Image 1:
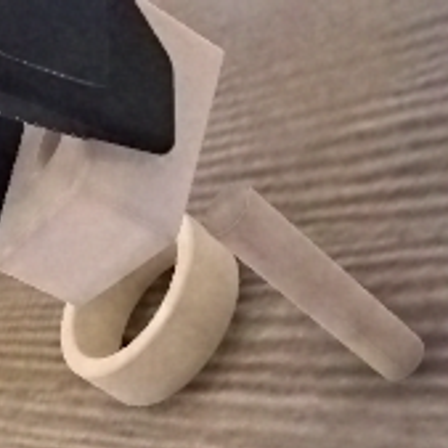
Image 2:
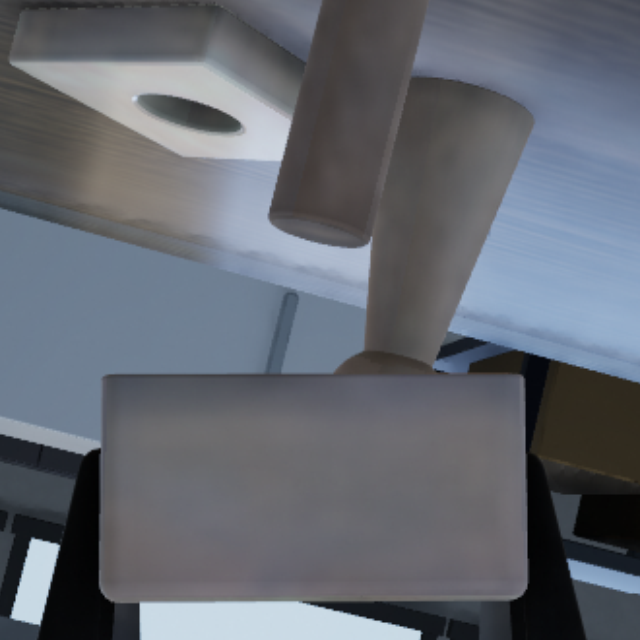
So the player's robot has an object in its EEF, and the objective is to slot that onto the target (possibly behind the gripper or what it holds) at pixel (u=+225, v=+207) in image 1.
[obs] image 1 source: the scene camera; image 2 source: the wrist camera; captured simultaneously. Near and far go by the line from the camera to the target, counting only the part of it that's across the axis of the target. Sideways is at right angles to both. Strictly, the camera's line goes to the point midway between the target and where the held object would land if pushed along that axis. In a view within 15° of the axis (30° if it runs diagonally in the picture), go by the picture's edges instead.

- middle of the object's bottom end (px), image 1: (145, 190)
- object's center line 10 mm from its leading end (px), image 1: (86, 156)
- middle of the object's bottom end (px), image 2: (311, 393)
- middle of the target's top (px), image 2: (317, 233)
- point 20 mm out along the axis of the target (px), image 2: (259, 470)
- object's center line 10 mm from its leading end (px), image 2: (311, 521)
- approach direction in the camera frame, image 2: [0.24, -0.97, 0.11]
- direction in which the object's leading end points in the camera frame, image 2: [-0.01, -1.00, 0.10]
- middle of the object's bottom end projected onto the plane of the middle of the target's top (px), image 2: (351, 229)
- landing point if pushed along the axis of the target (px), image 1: (206, 238)
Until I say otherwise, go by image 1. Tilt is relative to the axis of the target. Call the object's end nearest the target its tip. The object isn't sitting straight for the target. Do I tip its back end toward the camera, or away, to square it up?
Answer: Toward
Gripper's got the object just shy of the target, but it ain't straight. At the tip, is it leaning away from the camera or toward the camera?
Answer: Toward
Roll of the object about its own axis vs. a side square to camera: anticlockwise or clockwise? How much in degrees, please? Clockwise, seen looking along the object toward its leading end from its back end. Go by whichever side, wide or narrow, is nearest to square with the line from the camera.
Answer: 35 degrees anticlockwise
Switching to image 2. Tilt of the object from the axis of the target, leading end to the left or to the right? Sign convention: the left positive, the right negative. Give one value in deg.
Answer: +14
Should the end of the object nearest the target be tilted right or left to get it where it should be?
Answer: right
